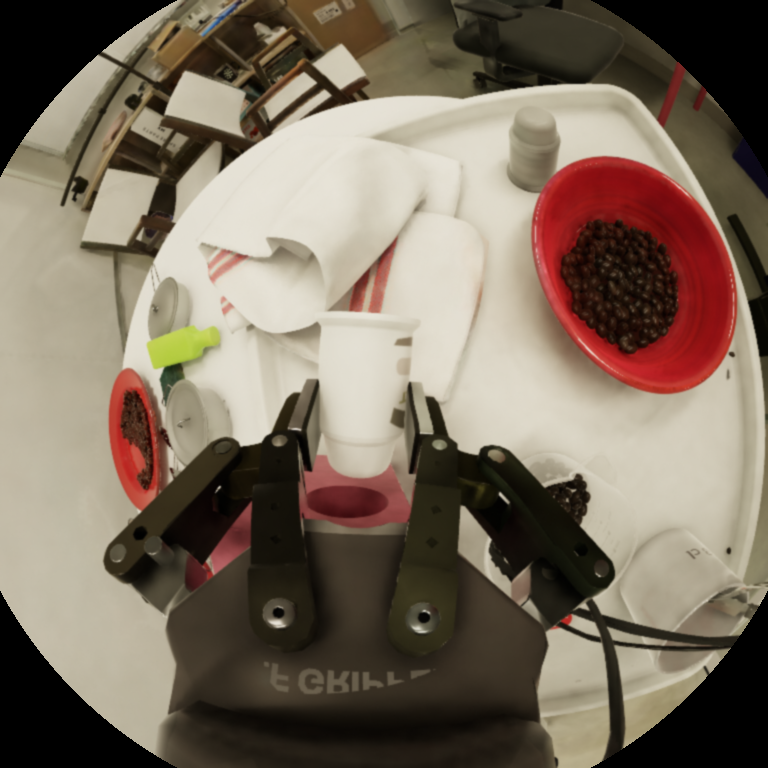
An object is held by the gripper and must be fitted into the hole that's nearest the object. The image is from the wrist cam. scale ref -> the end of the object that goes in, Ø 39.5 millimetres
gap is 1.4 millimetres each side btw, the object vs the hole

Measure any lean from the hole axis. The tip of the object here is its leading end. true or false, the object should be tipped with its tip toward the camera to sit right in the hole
true
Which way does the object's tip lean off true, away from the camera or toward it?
Away
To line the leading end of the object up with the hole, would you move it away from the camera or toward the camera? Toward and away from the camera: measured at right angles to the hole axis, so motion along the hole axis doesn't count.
away
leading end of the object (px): (358,469)
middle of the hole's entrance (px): (346,499)
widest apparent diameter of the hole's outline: 84 px
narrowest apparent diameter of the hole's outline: 32 px
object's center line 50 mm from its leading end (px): (364,364)
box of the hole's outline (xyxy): [304, 485, 388, 518]
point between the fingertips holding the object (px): (363,395)
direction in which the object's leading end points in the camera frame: [-0.07, 0.99, 0.15]
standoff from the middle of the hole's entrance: 18 mm
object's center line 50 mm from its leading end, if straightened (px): (362,363)
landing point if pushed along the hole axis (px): (357,503)
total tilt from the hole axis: 8 degrees
